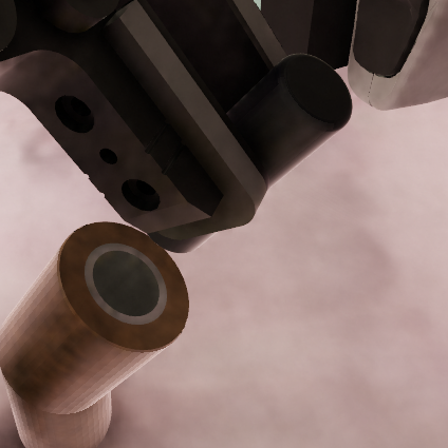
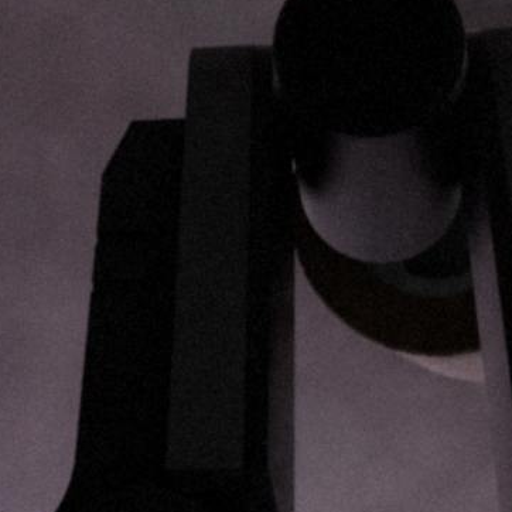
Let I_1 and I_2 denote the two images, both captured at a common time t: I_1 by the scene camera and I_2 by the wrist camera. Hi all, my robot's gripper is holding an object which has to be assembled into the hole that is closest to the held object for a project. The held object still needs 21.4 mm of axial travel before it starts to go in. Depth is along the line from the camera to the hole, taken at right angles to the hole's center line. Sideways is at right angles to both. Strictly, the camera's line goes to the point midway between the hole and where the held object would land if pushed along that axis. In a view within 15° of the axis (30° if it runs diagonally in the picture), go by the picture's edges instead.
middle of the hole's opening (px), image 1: [126, 282]
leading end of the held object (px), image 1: [172, 218]
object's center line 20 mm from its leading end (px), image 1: [228, 169]
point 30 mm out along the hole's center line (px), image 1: [200, 207]
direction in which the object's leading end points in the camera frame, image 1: [-0.36, 0.37, 0.86]
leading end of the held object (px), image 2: [380, 183]
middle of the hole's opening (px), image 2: [436, 201]
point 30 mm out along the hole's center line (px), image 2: [388, 141]
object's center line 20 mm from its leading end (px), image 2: [375, 129]
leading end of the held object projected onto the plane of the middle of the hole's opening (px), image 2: [415, 221]
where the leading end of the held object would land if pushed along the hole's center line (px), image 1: [123, 270]
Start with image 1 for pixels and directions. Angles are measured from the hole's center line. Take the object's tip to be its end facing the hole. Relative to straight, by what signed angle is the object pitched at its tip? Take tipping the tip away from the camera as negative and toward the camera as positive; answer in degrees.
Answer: -9°
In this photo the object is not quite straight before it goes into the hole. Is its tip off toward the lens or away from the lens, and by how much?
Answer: Away from the lens, 9°
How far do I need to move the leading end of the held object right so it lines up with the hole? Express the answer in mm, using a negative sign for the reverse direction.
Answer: 2.4
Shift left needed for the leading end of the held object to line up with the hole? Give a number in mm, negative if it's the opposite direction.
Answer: -2.4
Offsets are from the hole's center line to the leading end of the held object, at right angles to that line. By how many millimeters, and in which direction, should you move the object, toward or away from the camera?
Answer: 2.1 mm toward the camera
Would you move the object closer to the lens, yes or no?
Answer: Yes
